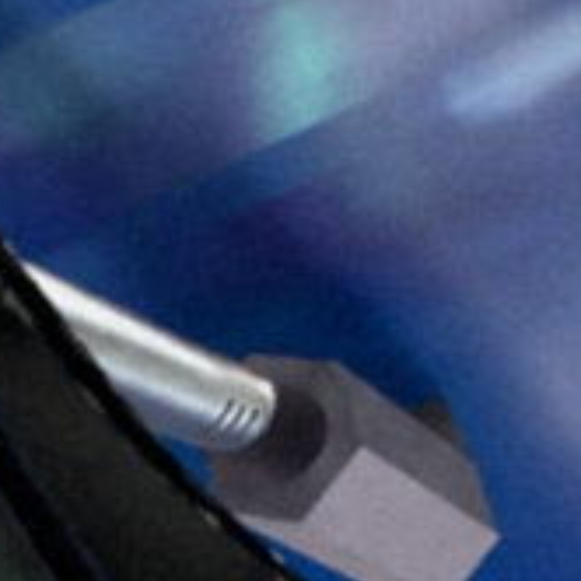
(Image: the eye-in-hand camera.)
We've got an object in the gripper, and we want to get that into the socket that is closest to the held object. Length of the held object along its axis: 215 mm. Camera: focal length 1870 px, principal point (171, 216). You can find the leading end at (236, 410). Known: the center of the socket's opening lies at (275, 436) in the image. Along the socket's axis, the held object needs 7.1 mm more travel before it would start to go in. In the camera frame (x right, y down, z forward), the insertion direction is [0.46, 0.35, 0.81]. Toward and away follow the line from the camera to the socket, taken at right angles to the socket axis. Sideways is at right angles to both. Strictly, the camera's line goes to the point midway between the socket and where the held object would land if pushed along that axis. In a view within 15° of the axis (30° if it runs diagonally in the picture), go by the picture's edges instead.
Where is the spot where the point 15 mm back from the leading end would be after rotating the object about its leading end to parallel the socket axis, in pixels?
(170, 370)
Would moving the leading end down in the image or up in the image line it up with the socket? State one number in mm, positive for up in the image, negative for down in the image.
-0.1
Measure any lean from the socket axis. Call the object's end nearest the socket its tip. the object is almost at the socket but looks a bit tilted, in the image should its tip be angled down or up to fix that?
its tip should be angled down.
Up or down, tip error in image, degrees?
Up 4°
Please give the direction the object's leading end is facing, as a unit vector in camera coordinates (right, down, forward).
[0.48, 0.27, 0.83]
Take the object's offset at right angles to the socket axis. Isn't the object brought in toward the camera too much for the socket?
No
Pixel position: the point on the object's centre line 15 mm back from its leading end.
(167, 382)
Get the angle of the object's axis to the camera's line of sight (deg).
29
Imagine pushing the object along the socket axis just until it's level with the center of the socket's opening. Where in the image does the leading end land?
(264, 428)
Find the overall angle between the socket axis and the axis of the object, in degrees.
5
